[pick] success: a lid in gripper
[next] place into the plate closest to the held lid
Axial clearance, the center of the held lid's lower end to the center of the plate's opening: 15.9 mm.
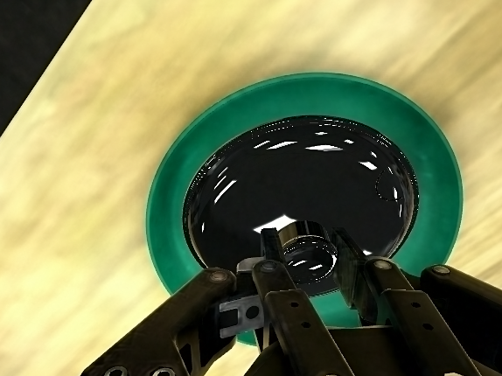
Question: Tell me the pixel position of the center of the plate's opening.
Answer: [304, 239]
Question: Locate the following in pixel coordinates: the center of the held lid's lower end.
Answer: [298, 224]
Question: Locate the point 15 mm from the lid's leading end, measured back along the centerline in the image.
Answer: [303, 245]
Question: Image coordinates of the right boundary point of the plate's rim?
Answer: [460, 190]
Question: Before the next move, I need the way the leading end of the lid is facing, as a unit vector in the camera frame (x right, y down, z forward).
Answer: [-0.03, -0.62, 0.78]
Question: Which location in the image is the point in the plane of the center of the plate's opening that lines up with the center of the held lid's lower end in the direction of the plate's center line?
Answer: [294, 211]
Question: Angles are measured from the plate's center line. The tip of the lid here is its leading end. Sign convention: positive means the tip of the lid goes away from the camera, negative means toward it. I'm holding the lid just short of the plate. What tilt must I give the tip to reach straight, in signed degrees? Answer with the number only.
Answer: 11
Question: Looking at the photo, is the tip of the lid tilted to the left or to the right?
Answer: To the right.
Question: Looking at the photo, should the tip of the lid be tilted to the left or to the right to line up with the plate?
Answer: To the left.
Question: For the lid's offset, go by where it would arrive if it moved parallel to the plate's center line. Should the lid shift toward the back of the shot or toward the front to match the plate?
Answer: Toward the back
